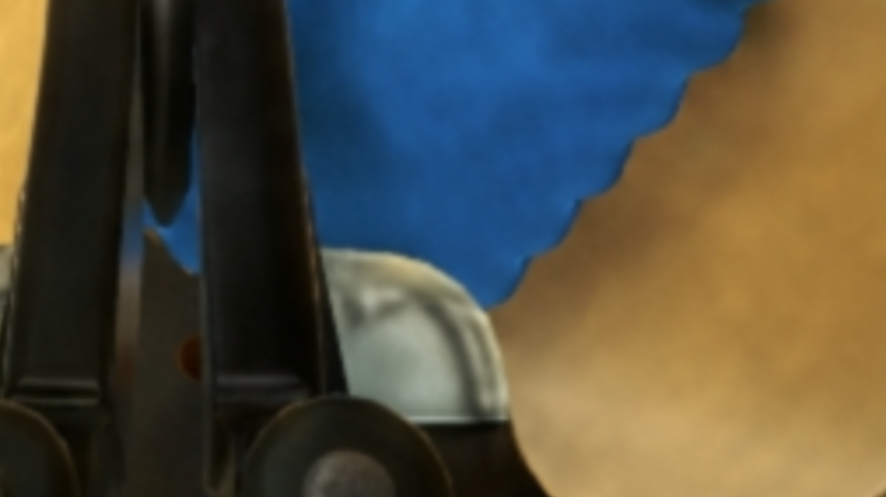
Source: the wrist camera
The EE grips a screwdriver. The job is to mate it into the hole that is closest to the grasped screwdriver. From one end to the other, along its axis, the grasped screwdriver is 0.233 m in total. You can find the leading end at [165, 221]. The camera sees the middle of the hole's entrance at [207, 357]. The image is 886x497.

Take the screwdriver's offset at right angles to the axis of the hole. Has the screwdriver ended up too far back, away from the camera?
No

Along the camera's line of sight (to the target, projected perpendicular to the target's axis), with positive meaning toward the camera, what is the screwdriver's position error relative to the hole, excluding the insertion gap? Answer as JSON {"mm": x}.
{"mm": 4.4}

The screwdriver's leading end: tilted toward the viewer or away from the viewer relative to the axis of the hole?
Toward

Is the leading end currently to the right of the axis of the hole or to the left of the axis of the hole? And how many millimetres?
Left, 4.7 mm

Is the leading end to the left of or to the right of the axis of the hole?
Left

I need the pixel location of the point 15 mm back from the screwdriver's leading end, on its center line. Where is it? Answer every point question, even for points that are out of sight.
[163, 89]

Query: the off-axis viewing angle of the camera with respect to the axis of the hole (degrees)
34°

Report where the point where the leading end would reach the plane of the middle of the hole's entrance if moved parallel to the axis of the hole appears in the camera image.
[163, 389]

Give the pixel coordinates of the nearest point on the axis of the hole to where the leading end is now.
[217, 189]
